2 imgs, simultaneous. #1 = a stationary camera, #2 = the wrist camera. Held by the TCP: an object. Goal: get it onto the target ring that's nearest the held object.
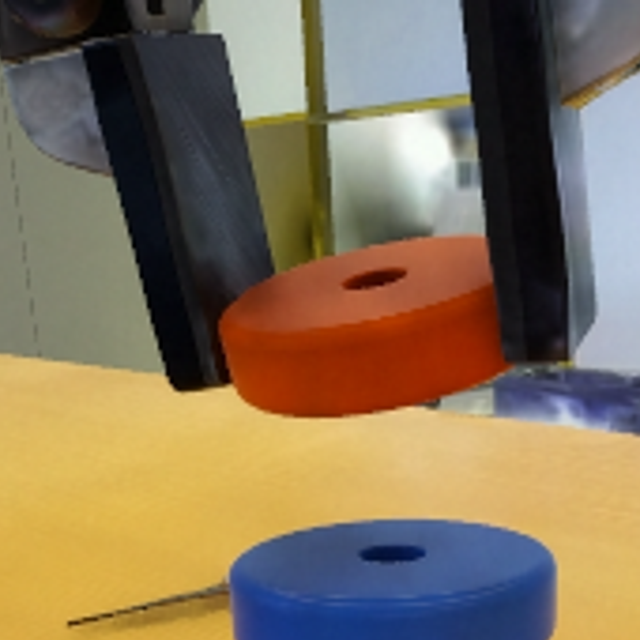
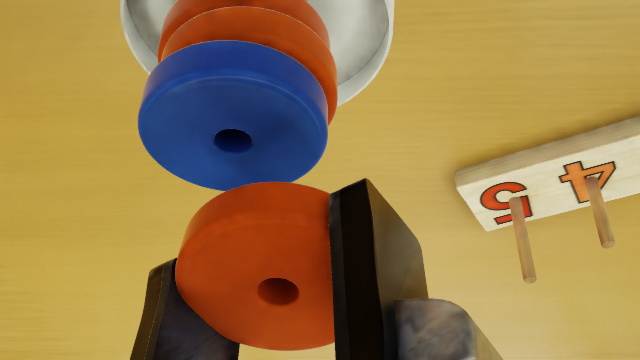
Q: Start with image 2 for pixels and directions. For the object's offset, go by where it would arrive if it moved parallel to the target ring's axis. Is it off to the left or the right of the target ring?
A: right
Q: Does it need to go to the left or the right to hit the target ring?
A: left
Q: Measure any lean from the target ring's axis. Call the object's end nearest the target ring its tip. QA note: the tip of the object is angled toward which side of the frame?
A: Right
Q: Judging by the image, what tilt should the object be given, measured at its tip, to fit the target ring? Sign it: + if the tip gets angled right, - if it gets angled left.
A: -4°
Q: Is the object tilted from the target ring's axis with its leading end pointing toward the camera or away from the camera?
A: away
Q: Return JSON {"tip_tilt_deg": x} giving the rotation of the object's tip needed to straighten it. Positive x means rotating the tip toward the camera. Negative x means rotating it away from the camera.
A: {"tip_tilt_deg": 14}
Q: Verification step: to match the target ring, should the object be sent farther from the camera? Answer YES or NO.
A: NO
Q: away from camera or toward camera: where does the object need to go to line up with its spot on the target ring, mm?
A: toward camera, 8 mm
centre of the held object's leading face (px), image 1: x=391, y=362
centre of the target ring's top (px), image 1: x=391, y=552
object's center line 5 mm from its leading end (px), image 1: x=382, y=320
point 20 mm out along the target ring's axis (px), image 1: x=384, y=373
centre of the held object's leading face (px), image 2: x=282, y=252
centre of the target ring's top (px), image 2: x=233, y=142
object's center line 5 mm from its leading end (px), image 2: x=280, y=272
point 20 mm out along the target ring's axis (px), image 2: x=224, y=228
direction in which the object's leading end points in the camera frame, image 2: [0.04, -0.64, 0.76]
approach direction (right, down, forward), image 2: [0.00, -0.81, 0.59]
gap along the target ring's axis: 20 mm
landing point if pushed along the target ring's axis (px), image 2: x=285, y=169
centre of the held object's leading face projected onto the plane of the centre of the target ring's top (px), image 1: x=397, y=525
